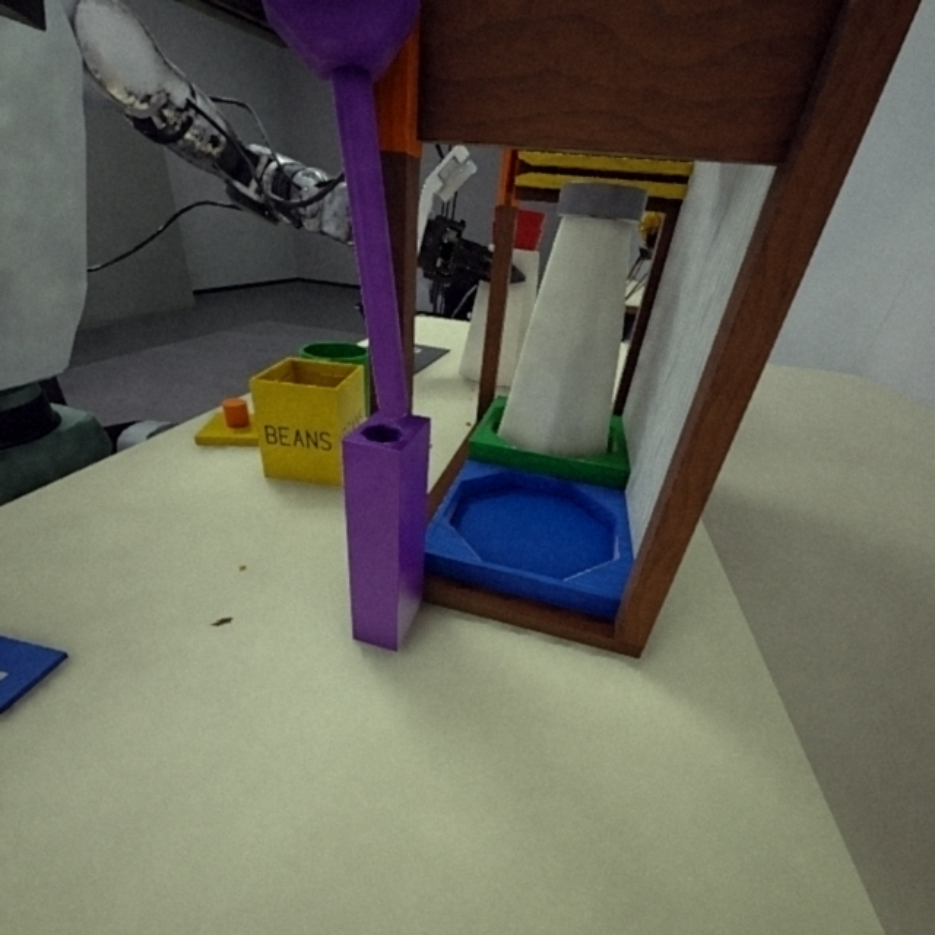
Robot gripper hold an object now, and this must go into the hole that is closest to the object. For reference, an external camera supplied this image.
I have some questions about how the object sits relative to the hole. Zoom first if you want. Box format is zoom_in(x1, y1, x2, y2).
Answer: zoom_in(320, 290, 500, 470)
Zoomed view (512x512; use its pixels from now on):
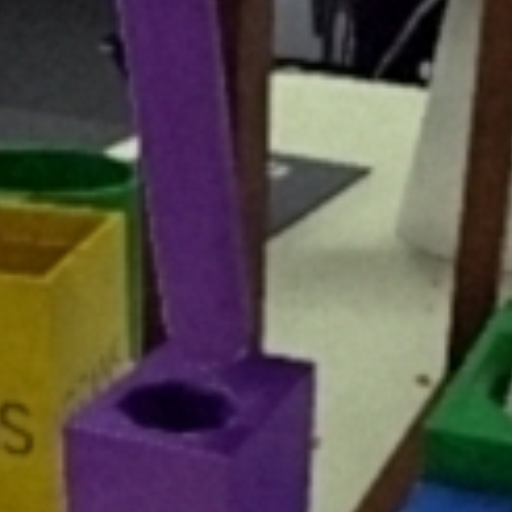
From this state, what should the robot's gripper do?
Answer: Swing the object's top 7 degrees right and 4 degrees to the near side, pivoting on its lower end. Shift the object 4 mm left and 3 mm to the far side. Then slide it straight in.
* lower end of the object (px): (213, 357)
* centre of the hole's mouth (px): (180, 405)
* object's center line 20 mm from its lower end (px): (189, 173)
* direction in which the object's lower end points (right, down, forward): [0.05, 0.90, 0.44]
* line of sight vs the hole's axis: 65 degrees
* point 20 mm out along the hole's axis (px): (179, 235)
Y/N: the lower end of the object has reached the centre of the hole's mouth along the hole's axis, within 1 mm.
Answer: no
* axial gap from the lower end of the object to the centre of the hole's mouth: 7 mm
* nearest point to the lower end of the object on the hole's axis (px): (180, 346)
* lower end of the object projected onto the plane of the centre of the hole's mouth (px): (212, 416)
